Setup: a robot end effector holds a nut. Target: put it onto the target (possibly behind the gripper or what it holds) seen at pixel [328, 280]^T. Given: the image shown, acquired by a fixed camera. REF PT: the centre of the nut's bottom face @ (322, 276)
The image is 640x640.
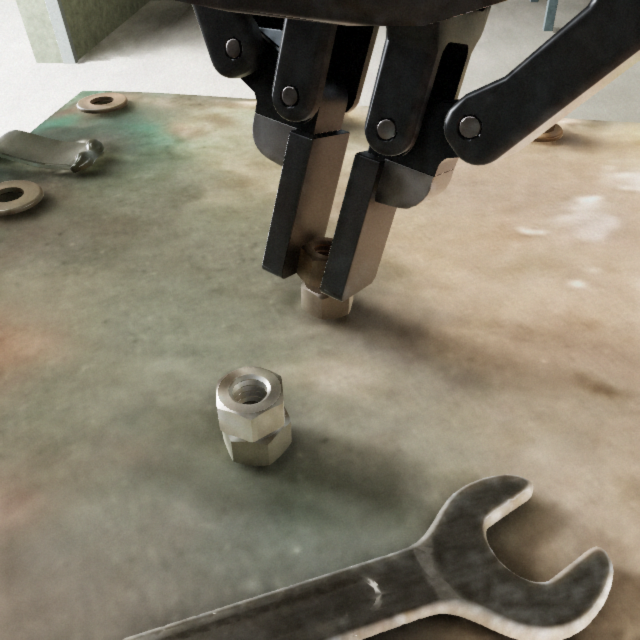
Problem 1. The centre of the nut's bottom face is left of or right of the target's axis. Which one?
left
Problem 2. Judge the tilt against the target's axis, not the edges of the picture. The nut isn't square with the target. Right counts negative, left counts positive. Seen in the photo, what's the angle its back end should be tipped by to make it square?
9°
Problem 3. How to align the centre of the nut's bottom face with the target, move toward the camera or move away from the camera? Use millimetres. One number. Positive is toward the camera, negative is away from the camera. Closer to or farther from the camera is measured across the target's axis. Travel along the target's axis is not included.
-3
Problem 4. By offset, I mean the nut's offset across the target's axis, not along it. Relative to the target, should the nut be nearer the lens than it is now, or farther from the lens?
Farther
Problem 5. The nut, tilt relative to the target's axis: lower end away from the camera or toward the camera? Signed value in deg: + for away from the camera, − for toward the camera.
-7
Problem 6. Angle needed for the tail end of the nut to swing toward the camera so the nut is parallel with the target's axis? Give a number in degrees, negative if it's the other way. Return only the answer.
7
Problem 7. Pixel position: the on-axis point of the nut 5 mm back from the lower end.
(326, 260)
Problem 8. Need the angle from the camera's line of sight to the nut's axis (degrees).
61°
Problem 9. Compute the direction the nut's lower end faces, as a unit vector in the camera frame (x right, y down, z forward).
[-0.17, 0.82, 0.54]
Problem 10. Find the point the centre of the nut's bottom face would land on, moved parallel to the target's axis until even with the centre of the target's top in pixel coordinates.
(322, 286)
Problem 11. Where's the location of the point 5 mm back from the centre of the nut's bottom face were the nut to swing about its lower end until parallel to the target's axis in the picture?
(323, 261)
